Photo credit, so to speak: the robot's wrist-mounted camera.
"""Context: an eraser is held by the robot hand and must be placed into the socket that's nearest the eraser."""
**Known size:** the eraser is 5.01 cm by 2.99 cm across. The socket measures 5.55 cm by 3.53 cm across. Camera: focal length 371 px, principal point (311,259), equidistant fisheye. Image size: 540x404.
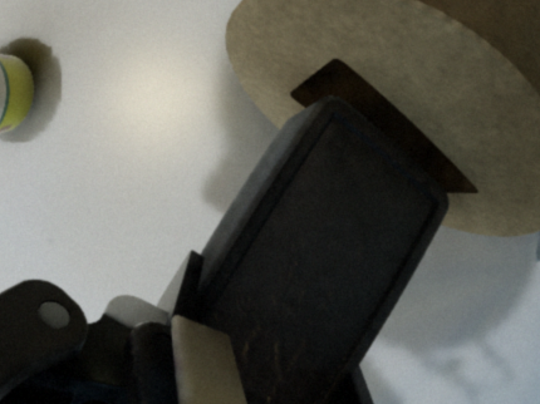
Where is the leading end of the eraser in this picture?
(373,150)
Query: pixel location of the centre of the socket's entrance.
(382,138)
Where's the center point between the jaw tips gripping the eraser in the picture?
(257,317)
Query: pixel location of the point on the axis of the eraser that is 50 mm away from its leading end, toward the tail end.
(286,293)
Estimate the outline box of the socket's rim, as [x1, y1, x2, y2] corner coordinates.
[287, 56, 481, 193]
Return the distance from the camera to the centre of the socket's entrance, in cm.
11.1 cm
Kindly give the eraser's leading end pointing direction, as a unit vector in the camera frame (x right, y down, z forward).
[0.52, -0.85, 0.05]
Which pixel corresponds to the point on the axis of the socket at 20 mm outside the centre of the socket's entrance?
(349,194)
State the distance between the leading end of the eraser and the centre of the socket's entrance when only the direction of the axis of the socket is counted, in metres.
0.0025 m
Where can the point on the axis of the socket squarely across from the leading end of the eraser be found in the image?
(378,145)
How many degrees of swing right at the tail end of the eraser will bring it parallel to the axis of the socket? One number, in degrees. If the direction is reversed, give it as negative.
0.6
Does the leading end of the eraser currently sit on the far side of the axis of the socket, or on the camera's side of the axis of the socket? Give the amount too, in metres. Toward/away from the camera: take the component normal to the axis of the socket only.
far side, 0.0055 m
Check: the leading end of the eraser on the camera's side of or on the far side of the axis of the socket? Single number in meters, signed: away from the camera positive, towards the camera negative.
0.0055
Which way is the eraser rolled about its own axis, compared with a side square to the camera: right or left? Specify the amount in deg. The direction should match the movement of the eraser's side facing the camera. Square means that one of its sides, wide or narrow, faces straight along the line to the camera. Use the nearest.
right, 22.7°
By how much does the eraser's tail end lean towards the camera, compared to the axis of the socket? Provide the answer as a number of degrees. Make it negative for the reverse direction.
-0.9
